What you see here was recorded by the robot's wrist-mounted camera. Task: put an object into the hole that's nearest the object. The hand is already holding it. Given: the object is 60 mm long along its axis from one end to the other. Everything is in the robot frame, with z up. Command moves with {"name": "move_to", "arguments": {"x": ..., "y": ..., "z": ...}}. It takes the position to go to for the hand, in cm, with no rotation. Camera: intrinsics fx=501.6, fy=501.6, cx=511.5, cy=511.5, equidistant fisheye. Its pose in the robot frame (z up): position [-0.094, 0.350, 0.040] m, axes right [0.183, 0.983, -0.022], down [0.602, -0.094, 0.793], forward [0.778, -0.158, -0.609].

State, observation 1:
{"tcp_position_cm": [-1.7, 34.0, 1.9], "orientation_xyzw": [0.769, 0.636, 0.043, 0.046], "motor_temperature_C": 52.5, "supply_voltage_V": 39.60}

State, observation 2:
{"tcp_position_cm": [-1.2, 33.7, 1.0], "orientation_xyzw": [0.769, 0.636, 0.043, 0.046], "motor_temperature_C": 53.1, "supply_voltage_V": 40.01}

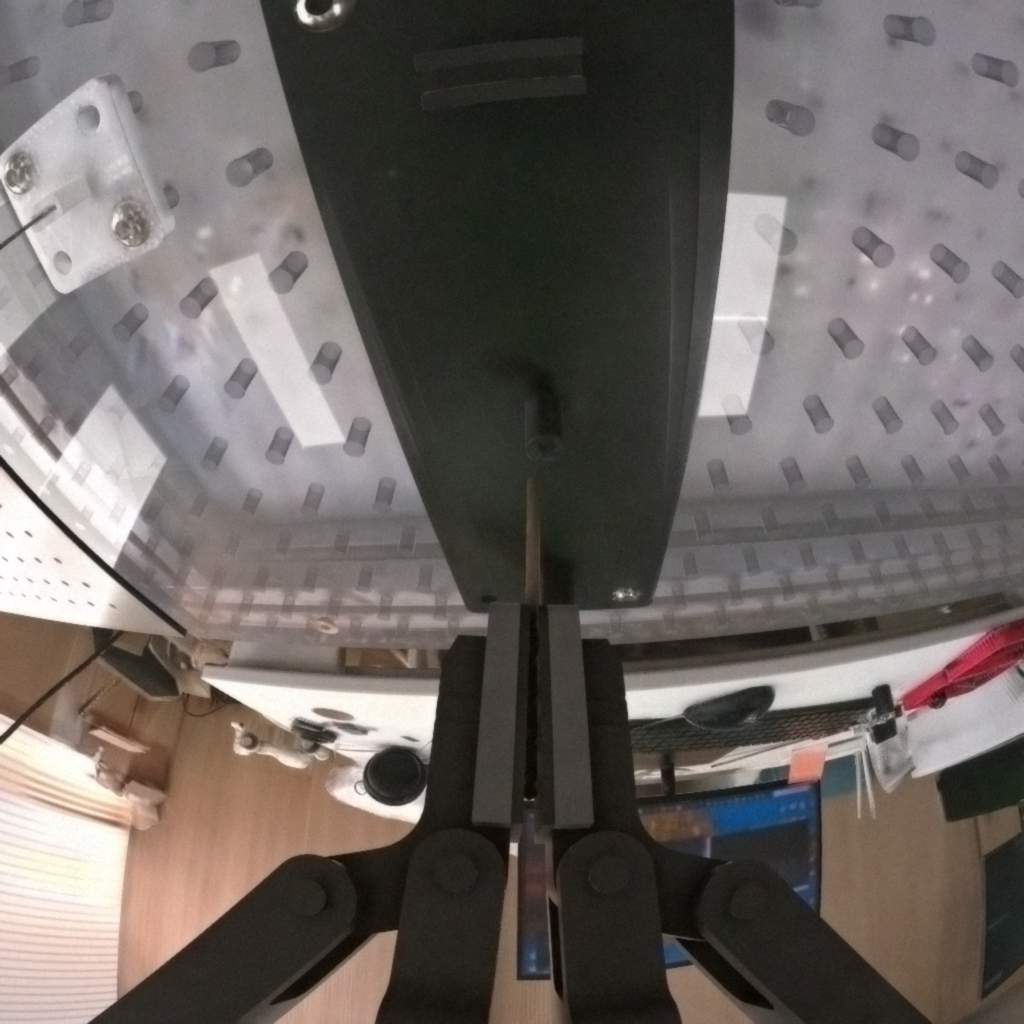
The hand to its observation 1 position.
{"name": "move_to", "arguments": {"x": -1.7, "y": 34.0, "z": 1.9}}
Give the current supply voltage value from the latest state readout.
40.01 V
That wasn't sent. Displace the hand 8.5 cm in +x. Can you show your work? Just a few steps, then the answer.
Now at [-1.2, 33.7, 1.0]
Move by [8.5, 0.0, 0.0]
x: -1.2 + 8.5 = 7.3
y: 33.7 + 0.0 = 33.7
z: 1.0 + 0.0 = 1.0
Answer: {"name": "move_to", "arguments": {"x": 7.3, "y": 33.7, "z": 1.0}}
